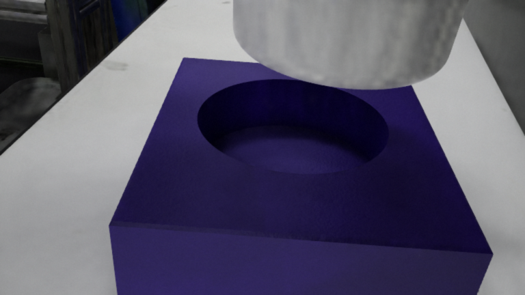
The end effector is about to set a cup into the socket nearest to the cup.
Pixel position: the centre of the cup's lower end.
x=336, y=48
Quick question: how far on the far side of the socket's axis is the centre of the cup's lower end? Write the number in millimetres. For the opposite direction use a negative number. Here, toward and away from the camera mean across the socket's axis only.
-8
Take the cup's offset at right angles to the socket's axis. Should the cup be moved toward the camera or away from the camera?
away from the camera
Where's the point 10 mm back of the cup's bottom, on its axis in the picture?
x=342, y=16
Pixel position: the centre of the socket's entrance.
x=293, y=119
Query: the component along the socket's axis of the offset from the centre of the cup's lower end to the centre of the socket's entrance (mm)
30 mm
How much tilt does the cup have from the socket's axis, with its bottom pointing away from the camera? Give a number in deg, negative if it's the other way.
+0.3
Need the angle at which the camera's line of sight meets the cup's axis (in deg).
69.3°
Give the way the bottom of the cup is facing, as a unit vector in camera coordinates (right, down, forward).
[-0.09, 0.84, 0.54]
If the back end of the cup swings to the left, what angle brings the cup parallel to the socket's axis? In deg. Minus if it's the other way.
+1.3
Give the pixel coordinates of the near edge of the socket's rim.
x=283, y=172
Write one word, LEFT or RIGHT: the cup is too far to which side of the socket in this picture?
RIGHT
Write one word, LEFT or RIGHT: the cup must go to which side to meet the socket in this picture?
LEFT
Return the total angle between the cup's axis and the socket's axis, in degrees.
1.3°
